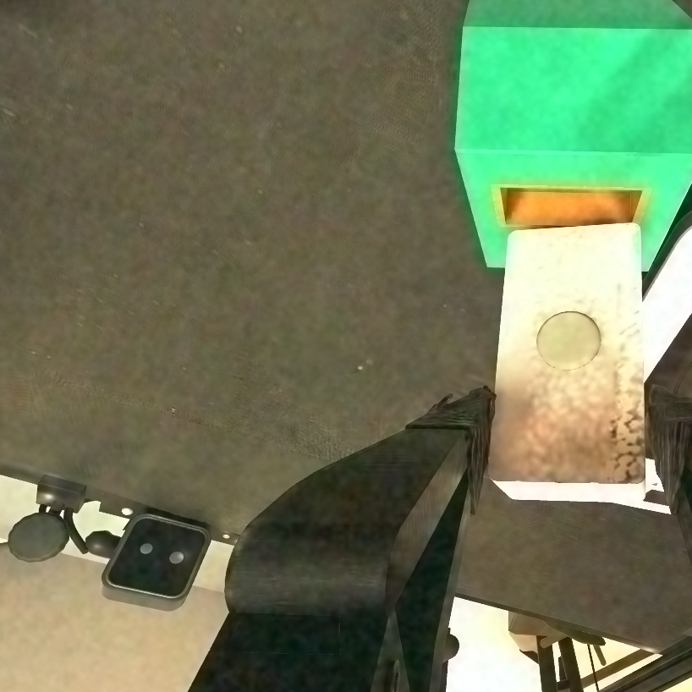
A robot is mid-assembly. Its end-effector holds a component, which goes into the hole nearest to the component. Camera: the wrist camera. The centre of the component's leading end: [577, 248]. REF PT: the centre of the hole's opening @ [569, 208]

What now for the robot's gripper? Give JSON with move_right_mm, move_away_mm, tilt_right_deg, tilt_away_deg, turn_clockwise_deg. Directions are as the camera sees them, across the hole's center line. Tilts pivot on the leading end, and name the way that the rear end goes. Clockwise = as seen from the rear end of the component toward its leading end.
{"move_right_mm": -2.6, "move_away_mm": -8.8, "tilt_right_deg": 1, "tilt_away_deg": 12, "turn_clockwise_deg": 9}

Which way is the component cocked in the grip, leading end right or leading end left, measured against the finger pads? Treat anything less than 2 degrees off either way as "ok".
Right

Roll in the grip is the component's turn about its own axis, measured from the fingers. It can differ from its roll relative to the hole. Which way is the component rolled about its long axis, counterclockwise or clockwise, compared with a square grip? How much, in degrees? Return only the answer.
Counterclockwise, 10 degrees

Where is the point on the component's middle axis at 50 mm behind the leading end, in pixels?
[571, 412]

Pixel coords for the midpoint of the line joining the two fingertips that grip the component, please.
[569, 398]

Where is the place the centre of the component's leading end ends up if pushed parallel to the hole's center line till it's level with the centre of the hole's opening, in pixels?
[578, 222]

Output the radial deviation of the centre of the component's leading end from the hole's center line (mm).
9.1 mm
